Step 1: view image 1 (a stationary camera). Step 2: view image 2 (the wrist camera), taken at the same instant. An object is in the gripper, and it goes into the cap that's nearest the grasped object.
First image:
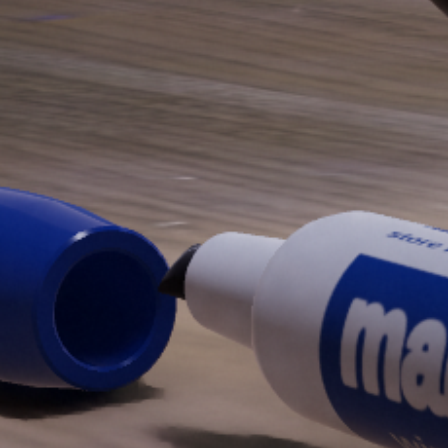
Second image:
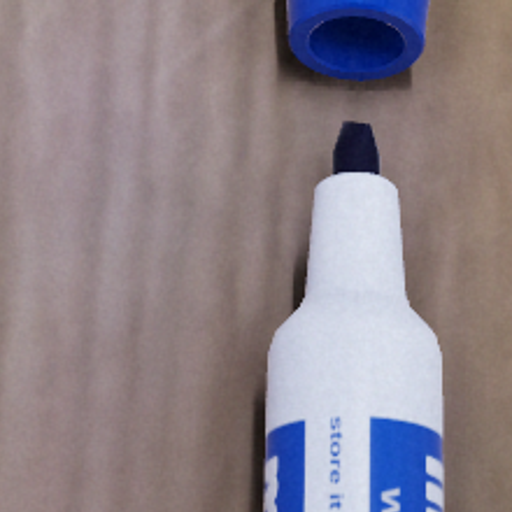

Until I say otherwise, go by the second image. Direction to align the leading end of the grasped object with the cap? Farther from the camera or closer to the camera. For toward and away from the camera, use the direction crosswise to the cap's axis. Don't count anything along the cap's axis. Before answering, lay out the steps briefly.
The second image: leading end at [351, 116], cap at [356, 45]
The first image: leading end at [166, 274], cap at [107, 309]
Let g be the gap along the axis, d the offset away from the second image's camera, and s the offset to the right in the second image
s ≈ -0.3 mm
In the second image it looks 7.2 mm out along the axis: 0.85 g + 0.53 d = 7.2
In the first image it looks -4.2 mm across the axis (down is positive): 0.94 d - 0.35 s = -4.2
Solving: g = 11.3 mm, d = -4.6 mm
Answer: farther
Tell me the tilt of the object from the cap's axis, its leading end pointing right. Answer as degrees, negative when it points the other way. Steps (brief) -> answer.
Leading end at [351, 116]
30 mm back along its center line: [349, 384]
If it were straight, that would be at [343, 379]
The difference has a component of 6.3 px right
At about 9.7 px/mm, that's 6.3 / 9.7 = 0.6 mm
Its tail end leans asin(0.6 / 30) = 1° that way, so its leading end points left
Answer: -1
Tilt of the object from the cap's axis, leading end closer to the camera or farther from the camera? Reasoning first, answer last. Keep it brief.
If it were straight, the object would be seen about 60° from end-on
It's seen about 63° from end-on
Its tail end leans 63 - 60 = 3° farther from the camera, so its leading end points closer to the camera
Answer: closer
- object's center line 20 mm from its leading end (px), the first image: [292, 313]
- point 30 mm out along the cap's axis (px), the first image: [284, 354]
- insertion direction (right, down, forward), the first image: [-0.54, -0.13, 0.83]
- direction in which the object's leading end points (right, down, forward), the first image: [-0.56, -0.18, 0.81]
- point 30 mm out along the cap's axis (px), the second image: [348, 294]
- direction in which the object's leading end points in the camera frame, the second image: [0.00, -0.98, 0.20]
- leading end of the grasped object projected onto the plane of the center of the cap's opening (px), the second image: [354, 21]
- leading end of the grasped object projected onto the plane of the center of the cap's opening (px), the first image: [101, 260]
